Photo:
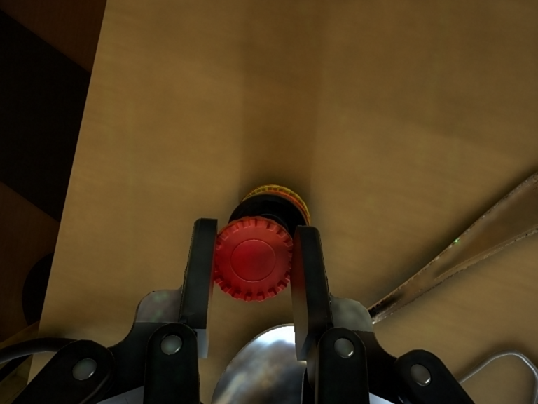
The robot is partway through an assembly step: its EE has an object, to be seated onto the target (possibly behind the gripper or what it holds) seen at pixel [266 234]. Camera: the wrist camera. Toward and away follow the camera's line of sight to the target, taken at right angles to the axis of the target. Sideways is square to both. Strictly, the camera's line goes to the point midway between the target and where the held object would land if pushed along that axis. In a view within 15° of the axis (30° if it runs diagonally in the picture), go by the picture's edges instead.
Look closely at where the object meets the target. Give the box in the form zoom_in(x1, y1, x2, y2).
zoom_in(150, 150, 370, 370)
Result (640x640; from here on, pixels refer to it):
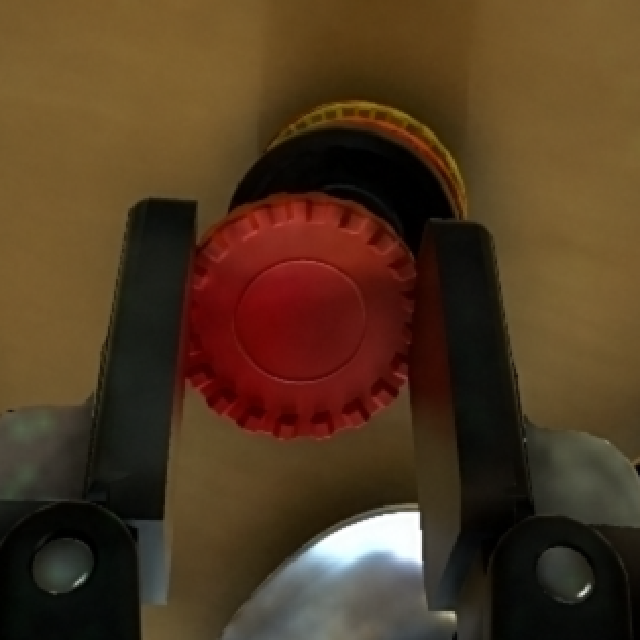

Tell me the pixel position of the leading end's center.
(300,309)

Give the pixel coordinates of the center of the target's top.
(338,246)

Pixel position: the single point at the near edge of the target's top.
(394,140)

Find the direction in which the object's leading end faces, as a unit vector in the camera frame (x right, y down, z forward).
[-0.08, -0.24, 0.97]

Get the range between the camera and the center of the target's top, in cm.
14.0 cm

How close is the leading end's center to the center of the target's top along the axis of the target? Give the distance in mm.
7 mm

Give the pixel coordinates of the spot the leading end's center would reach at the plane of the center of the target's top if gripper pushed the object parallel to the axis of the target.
(308,294)

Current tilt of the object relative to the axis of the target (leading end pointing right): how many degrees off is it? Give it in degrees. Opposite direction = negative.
-12.3

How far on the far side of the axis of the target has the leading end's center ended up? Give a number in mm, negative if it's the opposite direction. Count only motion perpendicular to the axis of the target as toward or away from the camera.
8

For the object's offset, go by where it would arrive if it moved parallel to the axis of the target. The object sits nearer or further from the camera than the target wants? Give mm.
Further, 8 mm.
